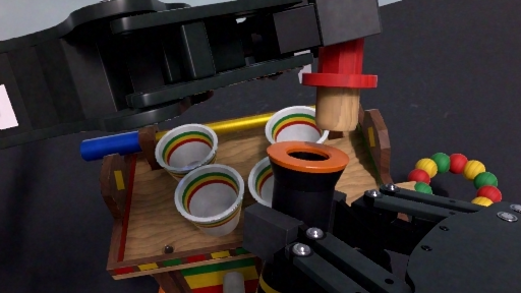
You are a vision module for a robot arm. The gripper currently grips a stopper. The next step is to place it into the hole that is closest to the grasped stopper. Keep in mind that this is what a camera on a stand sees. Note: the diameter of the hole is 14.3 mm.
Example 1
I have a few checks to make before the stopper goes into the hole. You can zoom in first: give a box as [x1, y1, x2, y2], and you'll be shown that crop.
[230, 10, 420, 200]
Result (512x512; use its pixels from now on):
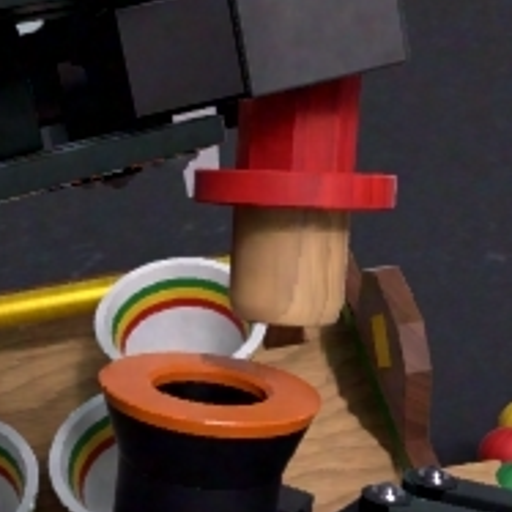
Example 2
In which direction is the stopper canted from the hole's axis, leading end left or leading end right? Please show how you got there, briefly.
Leading end at (283, 319)
20 mm back along its center line: (295, 154)
If it were straight, that would be at (306, 156)
The difference has a component of 11.5 px left
At about 8.52 px/mm, that's 11.5 / 8.52 = 1.3 mm
Its back end leans asin(1.3 / 20) = 4° that way, so its leading end points right
=> Right
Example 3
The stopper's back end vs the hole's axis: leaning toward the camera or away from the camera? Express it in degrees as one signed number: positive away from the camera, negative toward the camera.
7
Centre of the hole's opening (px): (209, 384)
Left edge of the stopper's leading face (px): (229, 316)
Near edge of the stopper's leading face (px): (284, 327)
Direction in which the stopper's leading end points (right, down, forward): [-0.04, 0.98, 0.17]
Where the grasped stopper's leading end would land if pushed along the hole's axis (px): (274, 388)
